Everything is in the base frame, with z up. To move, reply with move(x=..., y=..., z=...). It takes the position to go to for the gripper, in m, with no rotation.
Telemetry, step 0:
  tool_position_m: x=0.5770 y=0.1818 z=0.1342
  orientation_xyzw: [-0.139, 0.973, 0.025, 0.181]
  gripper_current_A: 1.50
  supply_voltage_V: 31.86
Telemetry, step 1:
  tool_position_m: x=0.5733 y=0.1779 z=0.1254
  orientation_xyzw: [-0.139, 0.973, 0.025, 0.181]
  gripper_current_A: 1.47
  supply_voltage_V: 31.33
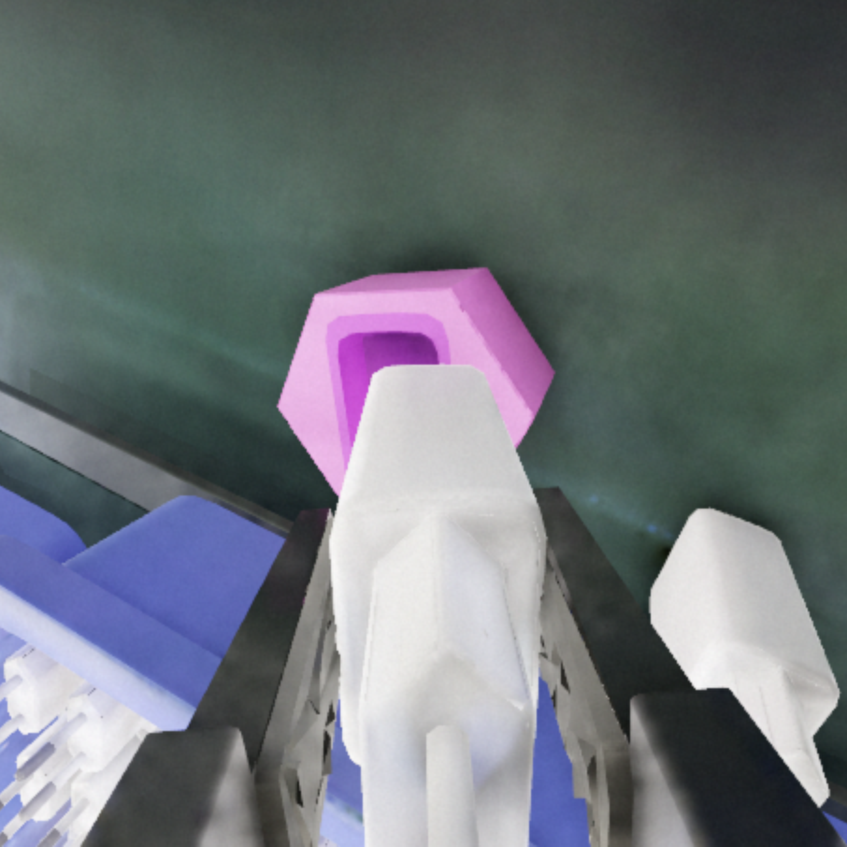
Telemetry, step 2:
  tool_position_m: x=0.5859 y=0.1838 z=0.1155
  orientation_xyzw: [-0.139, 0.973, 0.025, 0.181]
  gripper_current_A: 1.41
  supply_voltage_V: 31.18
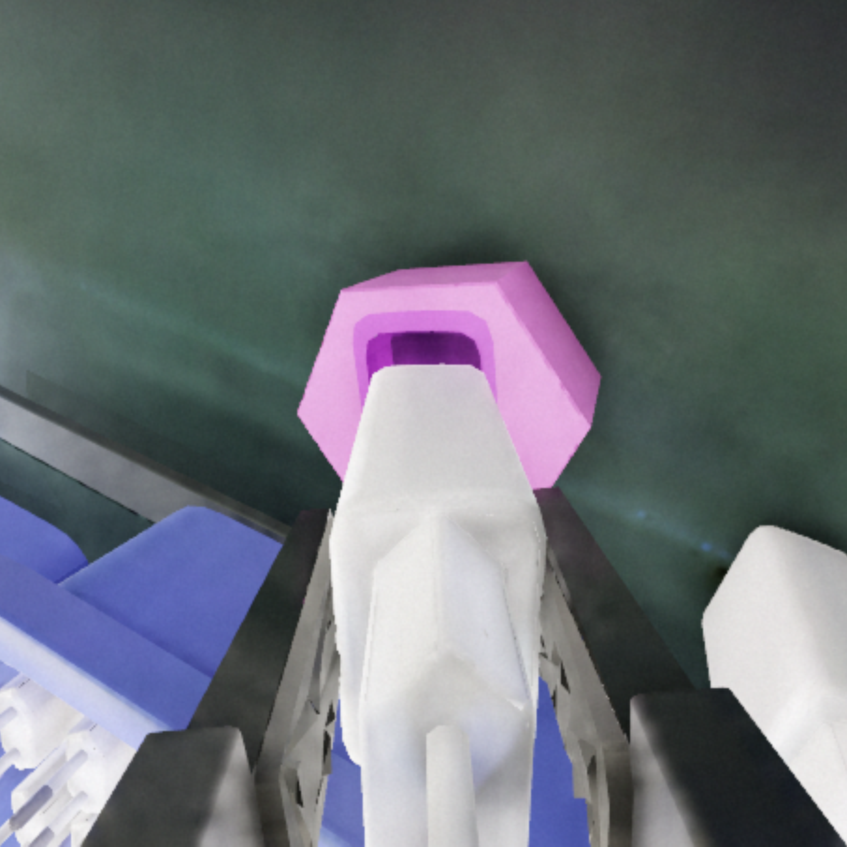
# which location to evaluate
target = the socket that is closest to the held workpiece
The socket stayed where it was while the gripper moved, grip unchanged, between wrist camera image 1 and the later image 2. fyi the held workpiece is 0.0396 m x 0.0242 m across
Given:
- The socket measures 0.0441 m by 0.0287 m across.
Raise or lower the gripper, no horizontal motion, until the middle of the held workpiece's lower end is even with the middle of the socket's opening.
move(x=0.5859, y=0.1838, z=0.0998)
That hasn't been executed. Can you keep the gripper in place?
move(x=0.5859, y=0.1838, z=0.1155)
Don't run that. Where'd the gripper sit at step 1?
x=0.5733 y=0.1779 z=0.1254
